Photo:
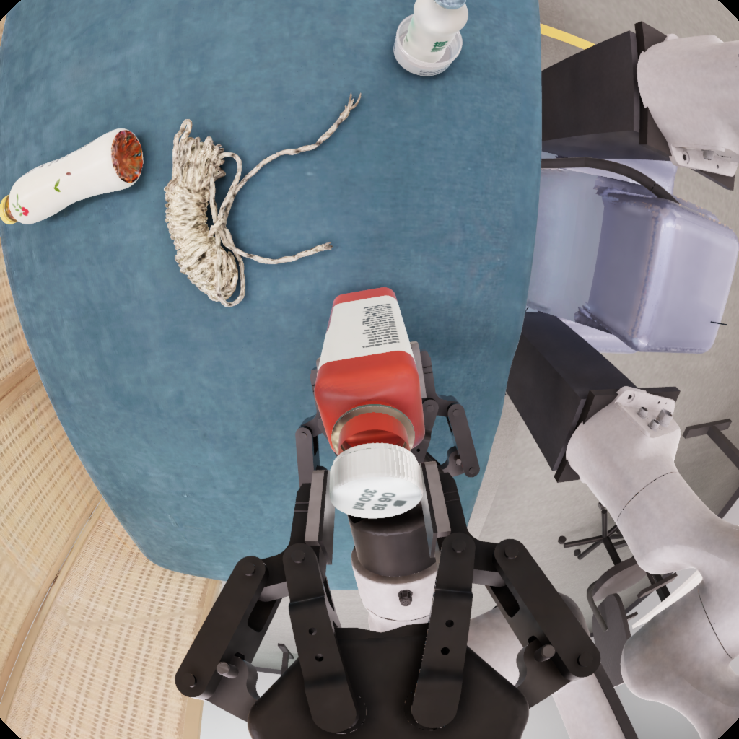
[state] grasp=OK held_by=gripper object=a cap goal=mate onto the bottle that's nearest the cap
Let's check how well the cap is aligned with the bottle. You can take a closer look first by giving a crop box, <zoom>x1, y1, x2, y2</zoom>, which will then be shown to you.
<zoom>270, 340, 460, 530</zoom>
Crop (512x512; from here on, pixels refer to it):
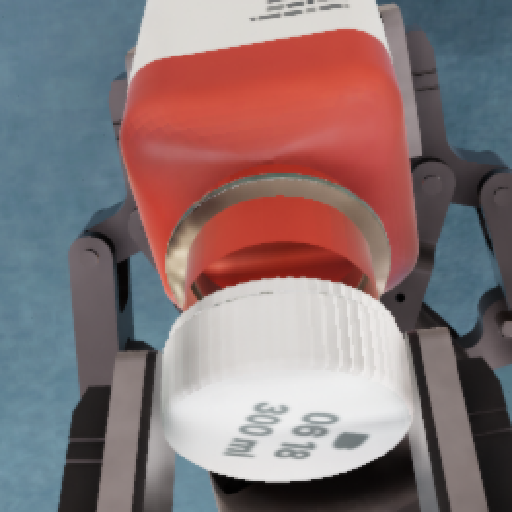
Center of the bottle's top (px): (278, 269)
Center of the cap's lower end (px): (283, 344)
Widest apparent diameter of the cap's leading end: 230 px
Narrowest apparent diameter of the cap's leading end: 122 px
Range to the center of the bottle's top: 17.9 cm
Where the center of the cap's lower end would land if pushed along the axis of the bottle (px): (279, 261)
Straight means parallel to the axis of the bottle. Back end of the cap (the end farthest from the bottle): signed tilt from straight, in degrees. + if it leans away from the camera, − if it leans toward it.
12°
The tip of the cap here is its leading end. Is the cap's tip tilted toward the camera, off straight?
Yes.
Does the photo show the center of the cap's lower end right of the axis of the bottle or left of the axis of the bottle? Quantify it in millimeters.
Right, 0.2 mm
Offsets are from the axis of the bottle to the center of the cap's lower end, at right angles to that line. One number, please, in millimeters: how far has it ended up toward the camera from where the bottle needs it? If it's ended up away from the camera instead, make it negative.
+2.1 mm
